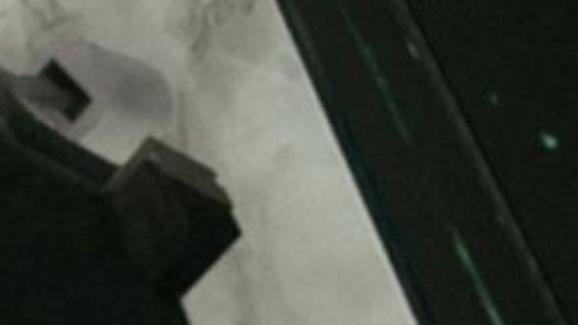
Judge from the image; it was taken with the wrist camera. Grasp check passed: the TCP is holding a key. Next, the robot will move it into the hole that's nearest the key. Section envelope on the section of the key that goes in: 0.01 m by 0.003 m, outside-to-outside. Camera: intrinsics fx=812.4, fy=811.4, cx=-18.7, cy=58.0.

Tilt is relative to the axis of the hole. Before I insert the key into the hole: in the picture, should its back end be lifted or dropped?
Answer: Lifted

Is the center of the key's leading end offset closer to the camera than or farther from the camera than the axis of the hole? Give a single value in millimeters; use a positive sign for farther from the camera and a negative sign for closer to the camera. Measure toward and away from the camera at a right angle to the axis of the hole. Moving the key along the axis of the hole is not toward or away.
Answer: +0.2

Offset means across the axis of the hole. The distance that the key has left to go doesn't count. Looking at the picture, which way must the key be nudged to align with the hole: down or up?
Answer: Up

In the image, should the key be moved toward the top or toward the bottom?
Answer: Top

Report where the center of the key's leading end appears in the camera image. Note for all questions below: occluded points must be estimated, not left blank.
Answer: (57, 92)

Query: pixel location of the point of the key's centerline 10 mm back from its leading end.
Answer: (36, 92)

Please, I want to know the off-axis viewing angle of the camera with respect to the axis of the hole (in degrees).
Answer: 31

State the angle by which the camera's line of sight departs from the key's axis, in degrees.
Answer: 30

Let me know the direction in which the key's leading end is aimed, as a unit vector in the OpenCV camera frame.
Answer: [0.59, 0.03, 0.81]

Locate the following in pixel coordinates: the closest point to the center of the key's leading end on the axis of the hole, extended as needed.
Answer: (59, 89)

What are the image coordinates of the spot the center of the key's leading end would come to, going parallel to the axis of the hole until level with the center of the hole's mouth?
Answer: (61, 92)

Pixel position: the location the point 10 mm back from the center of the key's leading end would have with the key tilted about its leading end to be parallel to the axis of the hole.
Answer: (36, 86)
